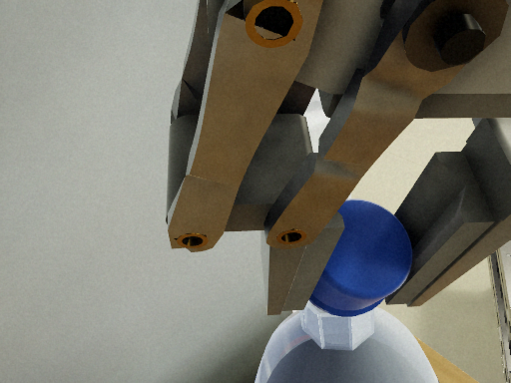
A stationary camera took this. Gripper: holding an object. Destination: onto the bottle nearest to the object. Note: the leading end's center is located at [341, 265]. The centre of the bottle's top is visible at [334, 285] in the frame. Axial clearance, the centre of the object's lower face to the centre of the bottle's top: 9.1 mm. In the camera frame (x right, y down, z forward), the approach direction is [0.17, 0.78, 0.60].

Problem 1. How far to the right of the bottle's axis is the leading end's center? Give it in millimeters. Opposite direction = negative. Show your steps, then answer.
Leading end at [341, 265], bottle at [334, 285]
Gap along the axis ≈ 9.1 mm
Pushed straight on, it lands at [343, 282]
Its miss has a component of 8.4 px to the right
Scale that way ≈ 2.9 px/mm
Offset = 8.4 / 2.9 = 2.9 mm
Answer: 2.9
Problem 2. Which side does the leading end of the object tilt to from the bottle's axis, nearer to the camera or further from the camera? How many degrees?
27° further
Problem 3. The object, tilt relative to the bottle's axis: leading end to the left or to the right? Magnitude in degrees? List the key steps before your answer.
Leading end at [341, 265]
20 mm back along its center line: [359, 247]
If it were straight, that would be at [339, 221]
The difference has a component of 18.3 px to the right
At about 3.37 px/mm, that's 18.3 / 3.37 = 5.4 mm
Its back end leans asin(5.4 / 20) = 16° that way, so its leading end points to the left
Answer: 16° left
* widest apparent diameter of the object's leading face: 104 px
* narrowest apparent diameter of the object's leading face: 93 px
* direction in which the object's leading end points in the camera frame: [-0.08, 0.42, 0.91]
